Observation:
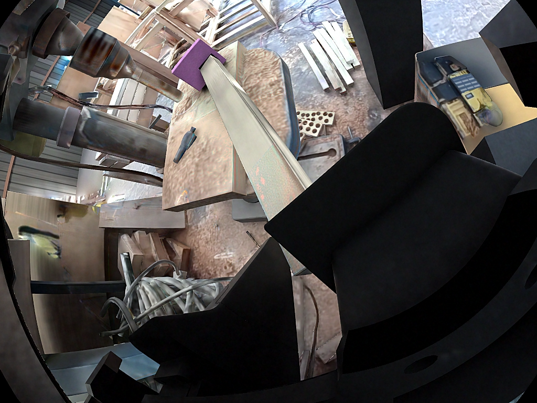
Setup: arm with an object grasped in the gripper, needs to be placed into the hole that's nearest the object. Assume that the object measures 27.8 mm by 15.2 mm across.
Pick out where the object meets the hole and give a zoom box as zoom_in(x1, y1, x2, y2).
zoom_in(150, 10, 250, 110)
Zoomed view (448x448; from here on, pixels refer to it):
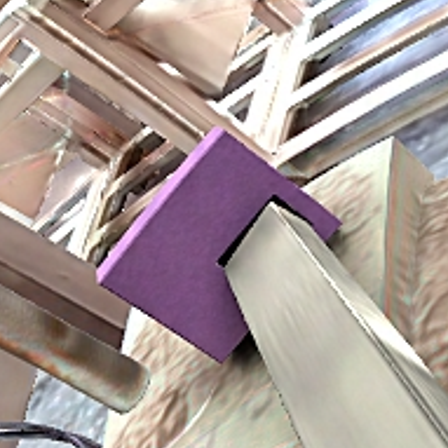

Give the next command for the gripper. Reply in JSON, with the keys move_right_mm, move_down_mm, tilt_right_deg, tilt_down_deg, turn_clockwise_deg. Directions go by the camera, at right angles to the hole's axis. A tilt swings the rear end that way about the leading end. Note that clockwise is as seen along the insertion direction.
{"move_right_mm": 0.4, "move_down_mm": -0.2, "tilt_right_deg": 2, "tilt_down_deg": -4, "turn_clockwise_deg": 7}
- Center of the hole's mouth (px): [264, 243]
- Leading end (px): [264, 245]
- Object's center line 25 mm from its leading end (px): [276, 264]
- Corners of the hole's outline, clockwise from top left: [274, 193], [314, 224], [254, 292], [214, 263]
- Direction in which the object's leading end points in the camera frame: [-0.37, -0.74, 0.56]

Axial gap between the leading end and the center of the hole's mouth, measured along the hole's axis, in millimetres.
Hard to tell when looking along the axis: probably 0 to 23 mm. A look from the side would help.
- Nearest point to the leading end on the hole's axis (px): [265, 244]
